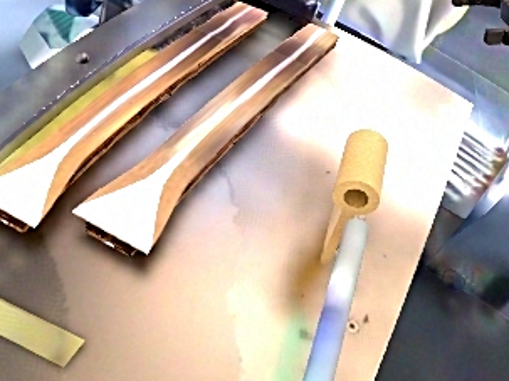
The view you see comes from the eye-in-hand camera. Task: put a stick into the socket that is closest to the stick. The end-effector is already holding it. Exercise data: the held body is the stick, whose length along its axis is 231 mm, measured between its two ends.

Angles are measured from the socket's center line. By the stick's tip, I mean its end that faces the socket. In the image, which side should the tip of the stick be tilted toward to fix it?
Left
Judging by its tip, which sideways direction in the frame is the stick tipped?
Right
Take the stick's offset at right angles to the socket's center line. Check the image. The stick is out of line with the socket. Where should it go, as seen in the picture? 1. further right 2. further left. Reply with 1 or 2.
2
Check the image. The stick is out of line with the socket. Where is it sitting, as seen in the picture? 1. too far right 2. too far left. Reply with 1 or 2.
1
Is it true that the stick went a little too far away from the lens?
Yes
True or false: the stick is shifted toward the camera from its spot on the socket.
False
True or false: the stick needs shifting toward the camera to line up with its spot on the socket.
True
